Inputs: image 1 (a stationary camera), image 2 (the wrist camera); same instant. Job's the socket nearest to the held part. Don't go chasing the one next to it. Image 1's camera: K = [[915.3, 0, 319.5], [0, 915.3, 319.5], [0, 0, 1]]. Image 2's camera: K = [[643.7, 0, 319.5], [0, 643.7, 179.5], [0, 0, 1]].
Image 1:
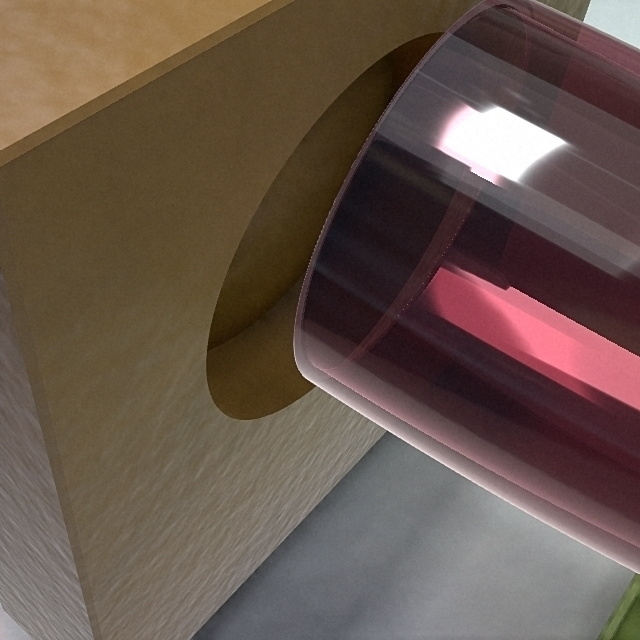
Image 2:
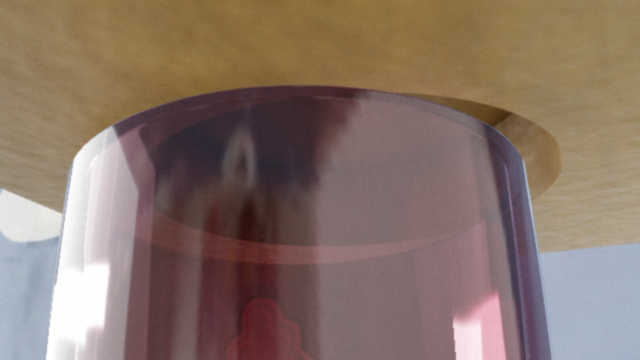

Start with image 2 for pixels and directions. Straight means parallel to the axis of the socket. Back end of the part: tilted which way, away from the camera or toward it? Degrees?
Toward the camera, 3°
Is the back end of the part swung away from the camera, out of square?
No
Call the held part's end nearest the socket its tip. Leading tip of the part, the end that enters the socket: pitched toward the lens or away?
Away
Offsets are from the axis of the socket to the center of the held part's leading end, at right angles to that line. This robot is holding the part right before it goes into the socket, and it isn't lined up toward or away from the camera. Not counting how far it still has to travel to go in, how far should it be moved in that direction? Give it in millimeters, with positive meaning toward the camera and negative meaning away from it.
-9.0 mm
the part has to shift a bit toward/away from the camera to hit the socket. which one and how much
away, 9.0 mm
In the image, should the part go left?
No
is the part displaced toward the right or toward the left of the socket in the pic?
toward the left
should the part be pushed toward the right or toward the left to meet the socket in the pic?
toward the right
